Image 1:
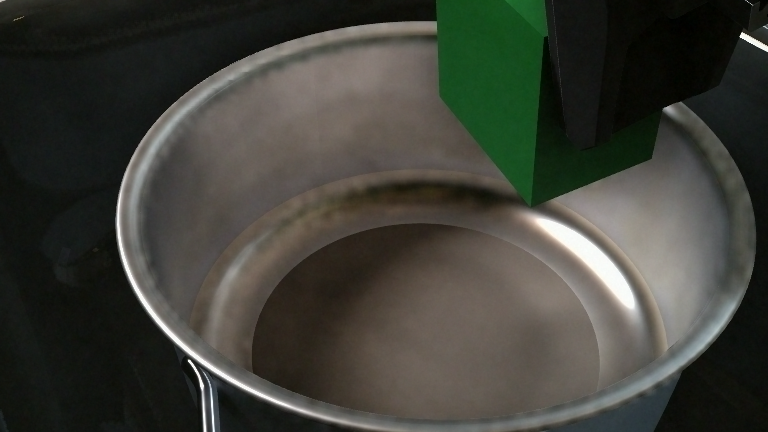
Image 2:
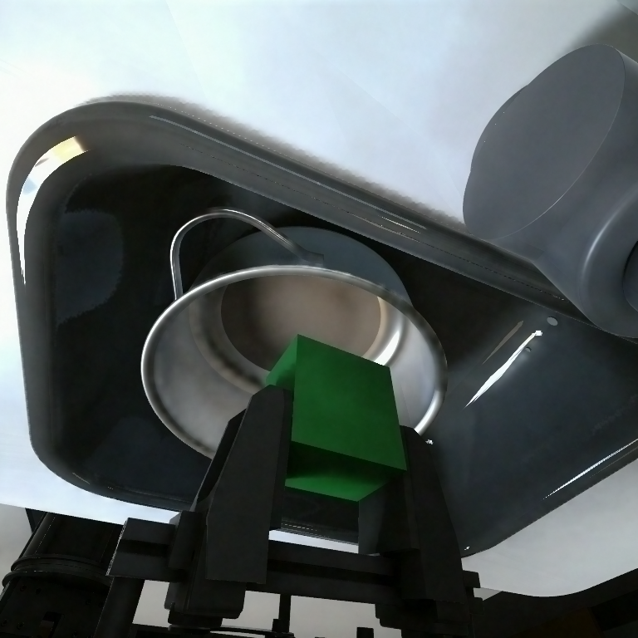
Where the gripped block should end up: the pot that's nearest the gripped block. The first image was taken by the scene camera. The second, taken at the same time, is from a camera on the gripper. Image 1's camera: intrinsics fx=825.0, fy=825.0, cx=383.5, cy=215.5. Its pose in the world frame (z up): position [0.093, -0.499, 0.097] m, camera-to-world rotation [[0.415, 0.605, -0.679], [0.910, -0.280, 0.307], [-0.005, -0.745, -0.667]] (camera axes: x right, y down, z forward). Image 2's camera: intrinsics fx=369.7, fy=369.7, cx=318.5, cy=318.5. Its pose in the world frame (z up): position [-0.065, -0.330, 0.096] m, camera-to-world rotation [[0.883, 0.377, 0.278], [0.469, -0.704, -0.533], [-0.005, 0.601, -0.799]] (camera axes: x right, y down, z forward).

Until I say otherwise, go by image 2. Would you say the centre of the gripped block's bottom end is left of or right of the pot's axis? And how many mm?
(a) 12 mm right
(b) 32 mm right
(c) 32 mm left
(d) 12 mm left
a
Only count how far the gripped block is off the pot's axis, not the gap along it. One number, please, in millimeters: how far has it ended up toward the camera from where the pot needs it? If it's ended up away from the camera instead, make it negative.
+20 mm
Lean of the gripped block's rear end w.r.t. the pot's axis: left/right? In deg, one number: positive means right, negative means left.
0
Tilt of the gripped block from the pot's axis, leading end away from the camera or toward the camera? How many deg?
7° toward
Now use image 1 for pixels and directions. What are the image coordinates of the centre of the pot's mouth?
(431, 170)
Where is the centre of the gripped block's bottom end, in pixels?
(540, 126)
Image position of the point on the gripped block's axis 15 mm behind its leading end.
(544, 65)
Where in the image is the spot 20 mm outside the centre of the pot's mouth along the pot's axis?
(434, 84)
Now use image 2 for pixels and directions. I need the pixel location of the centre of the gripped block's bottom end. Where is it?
(327, 372)
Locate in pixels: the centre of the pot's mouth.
(295, 397)
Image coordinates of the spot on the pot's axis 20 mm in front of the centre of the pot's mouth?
(291, 440)
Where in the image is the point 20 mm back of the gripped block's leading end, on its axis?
(327, 421)
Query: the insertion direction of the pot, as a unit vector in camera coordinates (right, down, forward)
[0.01, -0.60, 0.80]
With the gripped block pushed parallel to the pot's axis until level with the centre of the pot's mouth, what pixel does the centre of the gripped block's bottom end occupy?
(326, 362)
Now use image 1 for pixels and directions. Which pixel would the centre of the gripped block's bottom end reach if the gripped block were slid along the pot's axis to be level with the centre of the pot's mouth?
(537, 146)
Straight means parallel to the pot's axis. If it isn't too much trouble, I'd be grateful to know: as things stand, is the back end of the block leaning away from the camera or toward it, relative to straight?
Toward
